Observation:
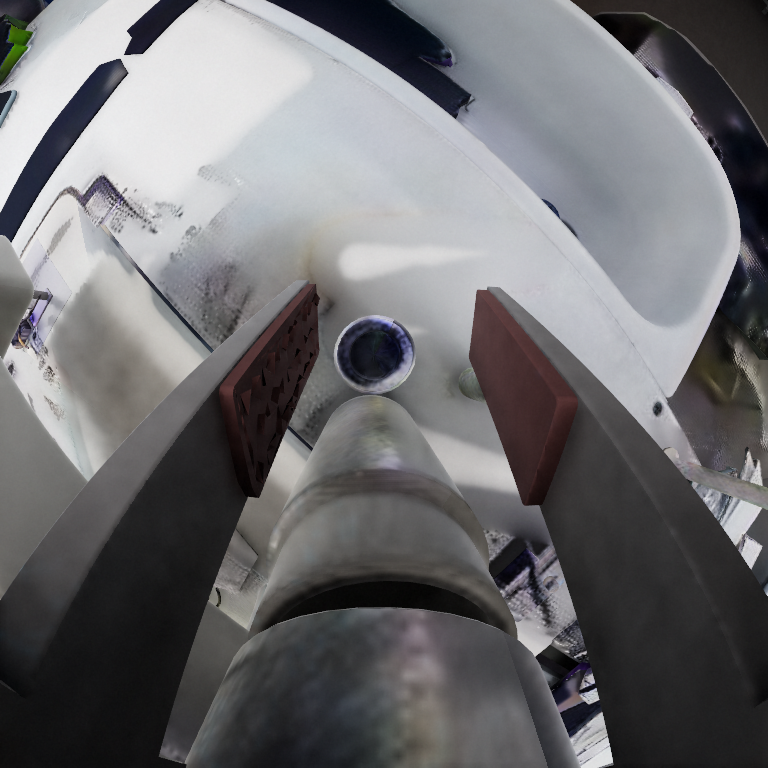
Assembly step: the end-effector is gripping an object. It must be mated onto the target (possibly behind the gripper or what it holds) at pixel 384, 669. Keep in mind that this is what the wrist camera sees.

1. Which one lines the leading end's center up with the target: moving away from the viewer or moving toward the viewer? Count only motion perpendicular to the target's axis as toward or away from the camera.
toward

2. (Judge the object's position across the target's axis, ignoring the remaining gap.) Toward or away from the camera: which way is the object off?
Away from the camera

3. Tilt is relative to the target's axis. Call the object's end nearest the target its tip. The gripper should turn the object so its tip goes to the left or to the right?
So the tip goes to the left.

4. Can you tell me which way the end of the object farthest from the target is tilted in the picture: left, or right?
Left

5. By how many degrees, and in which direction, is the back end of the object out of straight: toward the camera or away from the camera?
2°, away from the camera

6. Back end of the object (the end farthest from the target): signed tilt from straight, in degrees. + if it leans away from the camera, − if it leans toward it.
2°
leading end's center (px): [385, 711]
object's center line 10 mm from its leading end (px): [384, 751]
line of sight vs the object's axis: 57 degrees
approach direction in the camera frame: [-0.05, -0.09, 0.99]
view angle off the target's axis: 49 degrees
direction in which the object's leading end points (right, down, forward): [0.02, -0.13, 0.99]
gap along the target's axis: 4 mm
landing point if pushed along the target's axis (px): [384, 697]
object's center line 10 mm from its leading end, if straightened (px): [388, 750]
